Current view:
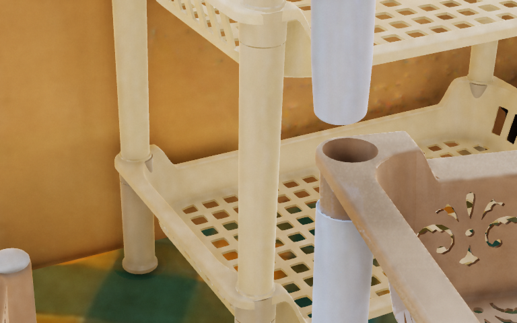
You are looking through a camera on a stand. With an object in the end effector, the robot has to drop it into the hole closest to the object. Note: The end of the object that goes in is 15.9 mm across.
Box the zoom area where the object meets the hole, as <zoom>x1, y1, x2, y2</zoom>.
<zoom>220, 0, 490, 270</zoom>
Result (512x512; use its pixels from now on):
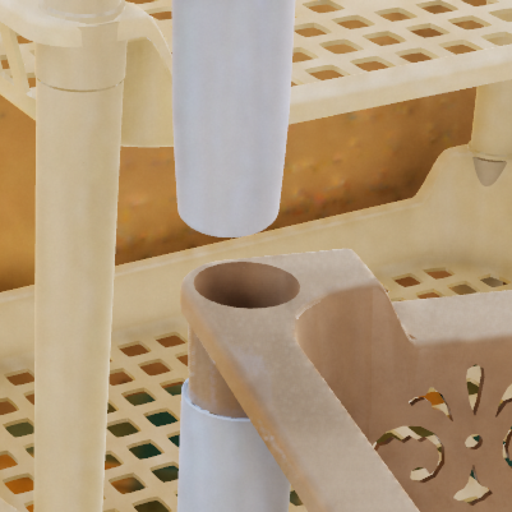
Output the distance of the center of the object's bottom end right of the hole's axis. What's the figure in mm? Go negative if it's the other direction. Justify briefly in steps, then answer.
Lower end at [228, 210], hole at [246, 285]
Gap along the axis ≈ 13.2 mm
Pushed straight in, it lands at [223, 288]
Its miss has a component of 23.1 px left
Scale that way ≈ 6.55 px/mm
Offset = 23.1 / 6.55 = 3.5 mm
So: -3.5
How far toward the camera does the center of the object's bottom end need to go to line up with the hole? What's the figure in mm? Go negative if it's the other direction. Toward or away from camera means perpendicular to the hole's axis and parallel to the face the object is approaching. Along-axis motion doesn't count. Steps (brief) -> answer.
Lower end at [228, 210], hole at [246, 285]
Gap along the axis ≈ 13.2 mm
Pushed straight in, it lands at [223, 288]
Its miss has a component of 5.0 px toward the camera
Scale that way ≈ 2.89 px/mm
Offset = 5.0 / 2.89 = 1.7 mm
So: -1.7
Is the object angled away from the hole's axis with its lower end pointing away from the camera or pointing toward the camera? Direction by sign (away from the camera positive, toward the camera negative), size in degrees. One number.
10
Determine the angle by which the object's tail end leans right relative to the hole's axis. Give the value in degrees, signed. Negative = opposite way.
-1
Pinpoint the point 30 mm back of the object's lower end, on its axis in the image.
[232, 32]
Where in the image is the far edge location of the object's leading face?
[229, 182]
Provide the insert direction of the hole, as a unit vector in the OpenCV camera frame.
[-0.02, 0.89, 0.45]
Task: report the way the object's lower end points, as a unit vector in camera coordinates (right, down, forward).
[0.03, 0.80, 0.60]
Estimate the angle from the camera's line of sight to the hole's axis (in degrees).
64°
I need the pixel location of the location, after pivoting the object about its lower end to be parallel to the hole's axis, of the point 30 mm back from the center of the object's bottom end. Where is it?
[239, 18]
